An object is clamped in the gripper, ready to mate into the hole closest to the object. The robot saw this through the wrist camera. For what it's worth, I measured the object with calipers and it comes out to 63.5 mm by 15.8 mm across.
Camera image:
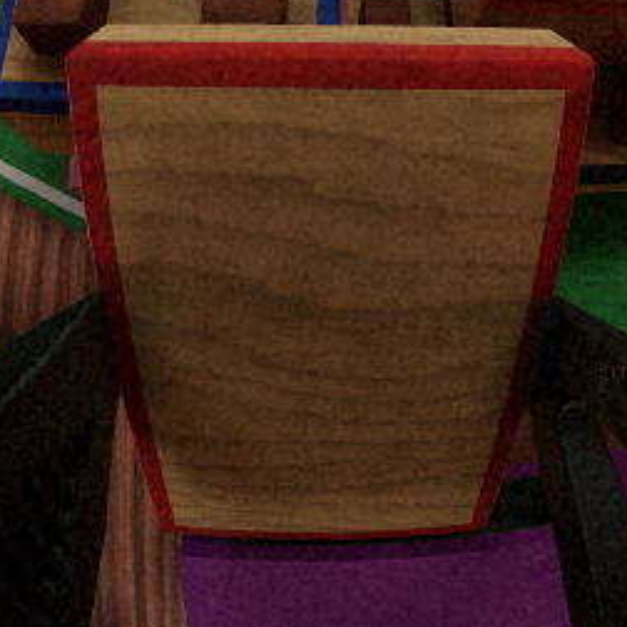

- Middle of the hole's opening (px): [411, 514]
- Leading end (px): [322, 510]
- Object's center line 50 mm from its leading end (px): [326, 331]
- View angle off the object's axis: 34°
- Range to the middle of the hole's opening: 14.3 cm
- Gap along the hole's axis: 4.0 mm
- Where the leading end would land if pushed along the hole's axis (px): [322, 524]
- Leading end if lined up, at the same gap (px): [412, 500]
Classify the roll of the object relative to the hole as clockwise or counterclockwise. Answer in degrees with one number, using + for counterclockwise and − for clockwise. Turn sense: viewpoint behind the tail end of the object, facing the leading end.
-1
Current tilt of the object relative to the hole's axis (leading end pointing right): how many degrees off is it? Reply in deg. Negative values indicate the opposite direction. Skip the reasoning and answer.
-1
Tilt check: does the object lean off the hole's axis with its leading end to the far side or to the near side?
Far side
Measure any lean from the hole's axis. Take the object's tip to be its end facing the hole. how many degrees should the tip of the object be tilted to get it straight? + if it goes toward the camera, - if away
+16°
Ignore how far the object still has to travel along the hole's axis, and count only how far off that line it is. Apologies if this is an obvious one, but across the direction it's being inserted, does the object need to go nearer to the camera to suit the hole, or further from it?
further
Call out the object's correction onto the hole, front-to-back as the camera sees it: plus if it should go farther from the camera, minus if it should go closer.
+4.8 mm
